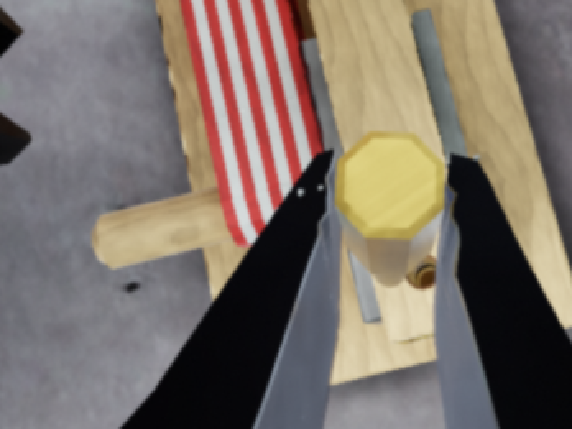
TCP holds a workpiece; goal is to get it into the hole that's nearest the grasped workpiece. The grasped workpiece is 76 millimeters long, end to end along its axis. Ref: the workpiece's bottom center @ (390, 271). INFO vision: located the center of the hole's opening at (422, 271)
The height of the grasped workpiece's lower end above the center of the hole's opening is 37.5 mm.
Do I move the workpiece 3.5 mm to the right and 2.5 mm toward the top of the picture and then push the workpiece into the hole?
Not yet. Tilt the workpiece's rear end 5 degrees to the left and 3 degrees toward the bottom of the picture, pivoting on its bottom. Then make that move, and slide it straight in.
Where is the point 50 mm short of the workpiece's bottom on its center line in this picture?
(390, 224)
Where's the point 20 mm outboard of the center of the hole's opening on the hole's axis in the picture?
(416, 264)
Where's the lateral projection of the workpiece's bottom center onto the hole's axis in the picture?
(409, 256)
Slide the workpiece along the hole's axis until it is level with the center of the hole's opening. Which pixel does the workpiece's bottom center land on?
(406, 283)
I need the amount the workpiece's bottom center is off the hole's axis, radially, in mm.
4.3 mm
